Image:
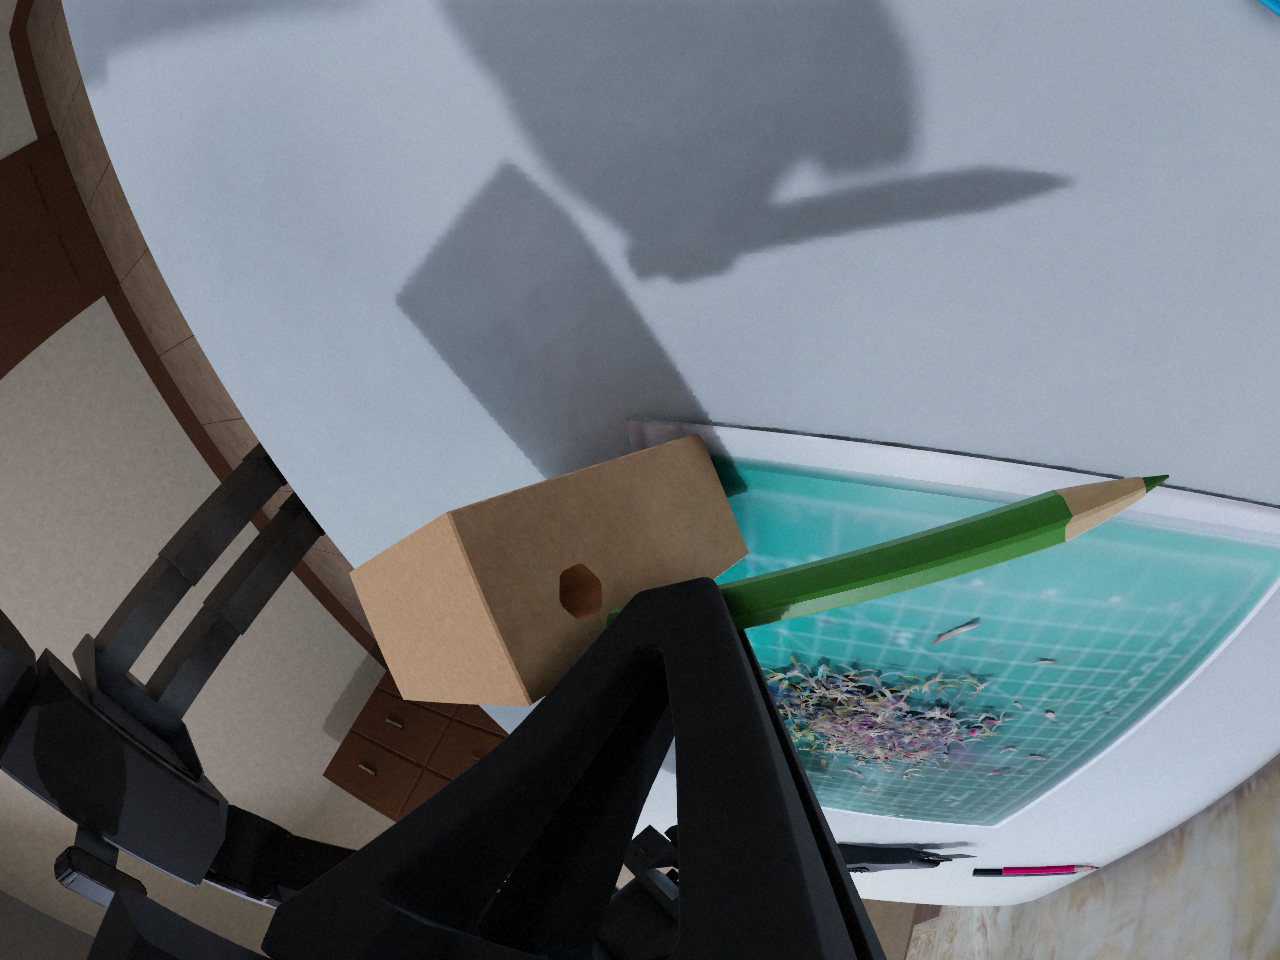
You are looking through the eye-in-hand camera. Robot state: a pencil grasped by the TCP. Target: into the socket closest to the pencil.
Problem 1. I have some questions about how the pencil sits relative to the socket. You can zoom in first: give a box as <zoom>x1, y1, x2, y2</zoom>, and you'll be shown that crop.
<zoom>500, 470, 780, 750</zoom>
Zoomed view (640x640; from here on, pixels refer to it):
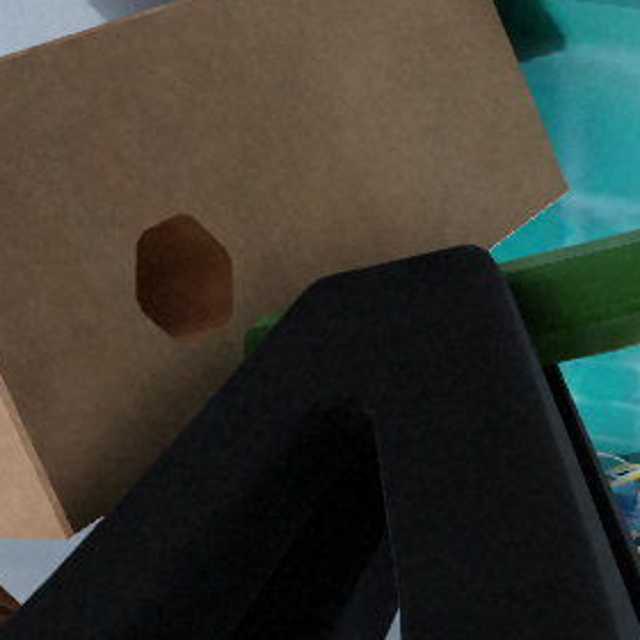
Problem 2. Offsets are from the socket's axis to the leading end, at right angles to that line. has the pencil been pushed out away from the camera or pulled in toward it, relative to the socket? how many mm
pushed out away from the camera, 1.6 mm
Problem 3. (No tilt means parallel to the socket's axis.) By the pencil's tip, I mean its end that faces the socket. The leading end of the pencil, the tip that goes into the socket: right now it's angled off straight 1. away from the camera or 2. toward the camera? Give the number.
2
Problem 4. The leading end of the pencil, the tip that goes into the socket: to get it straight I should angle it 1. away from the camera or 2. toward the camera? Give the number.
1
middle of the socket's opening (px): [185, 279]
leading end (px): [266, 364]
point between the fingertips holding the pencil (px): [431, 309]
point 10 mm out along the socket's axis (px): [268, 258]
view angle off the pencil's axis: 58 degrees
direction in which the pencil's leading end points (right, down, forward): [-0.85, 0.28, 0.44]
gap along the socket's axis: 5.5 mm
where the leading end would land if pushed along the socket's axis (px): [221, 372]
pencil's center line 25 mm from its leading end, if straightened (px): [525, 316]
